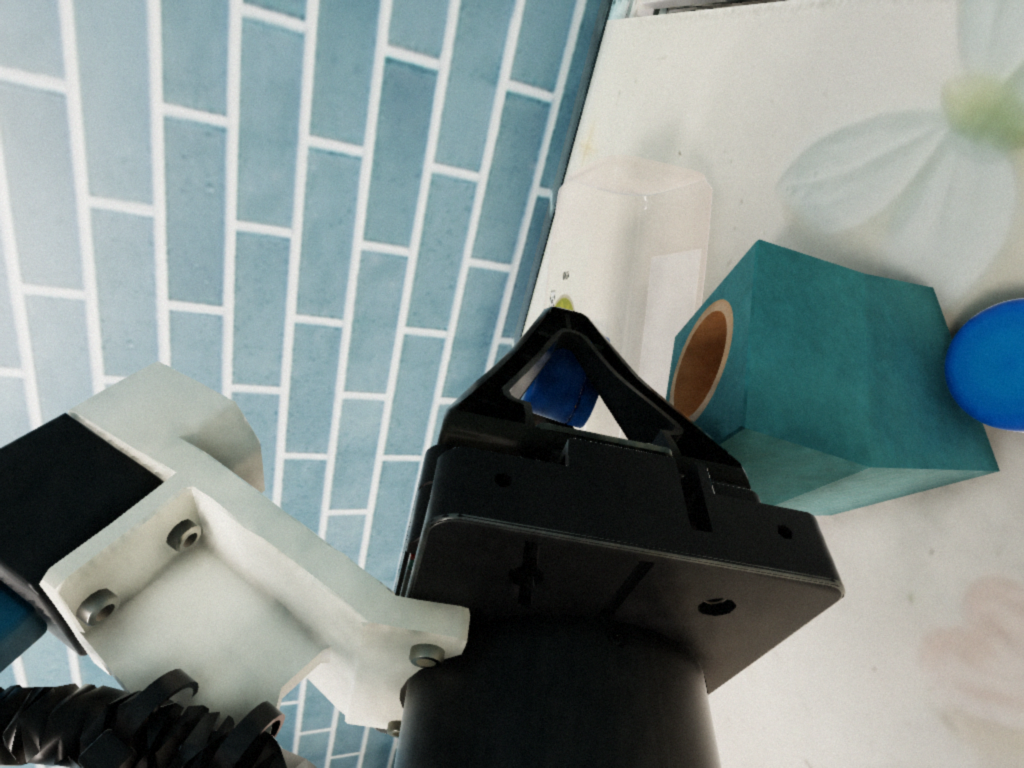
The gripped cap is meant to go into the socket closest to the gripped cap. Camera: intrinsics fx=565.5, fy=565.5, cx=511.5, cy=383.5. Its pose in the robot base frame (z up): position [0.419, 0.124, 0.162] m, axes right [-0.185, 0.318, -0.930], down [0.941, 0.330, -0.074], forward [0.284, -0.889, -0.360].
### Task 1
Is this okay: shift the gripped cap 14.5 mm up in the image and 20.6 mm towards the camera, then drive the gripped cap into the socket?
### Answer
Yes. It's already straight, so go ahead.

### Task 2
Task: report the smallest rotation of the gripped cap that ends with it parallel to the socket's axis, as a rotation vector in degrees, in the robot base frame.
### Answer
[0, 0, 0]

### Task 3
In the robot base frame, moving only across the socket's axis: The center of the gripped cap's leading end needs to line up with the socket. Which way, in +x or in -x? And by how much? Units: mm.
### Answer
18.2 mm -x

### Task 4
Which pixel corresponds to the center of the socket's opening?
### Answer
(698, 364)

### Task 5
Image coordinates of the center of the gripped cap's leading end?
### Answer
(593, 382)

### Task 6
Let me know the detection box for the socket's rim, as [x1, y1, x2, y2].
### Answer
[673, 310, 726, 418]

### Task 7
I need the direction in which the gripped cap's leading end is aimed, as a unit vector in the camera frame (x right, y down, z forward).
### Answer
[0.96, 0.29, 0.03]

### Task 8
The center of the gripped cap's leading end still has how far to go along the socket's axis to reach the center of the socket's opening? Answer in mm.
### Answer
23.0 mm

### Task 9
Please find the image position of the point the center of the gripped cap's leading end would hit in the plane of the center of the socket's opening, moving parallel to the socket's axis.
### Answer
(661, 404)
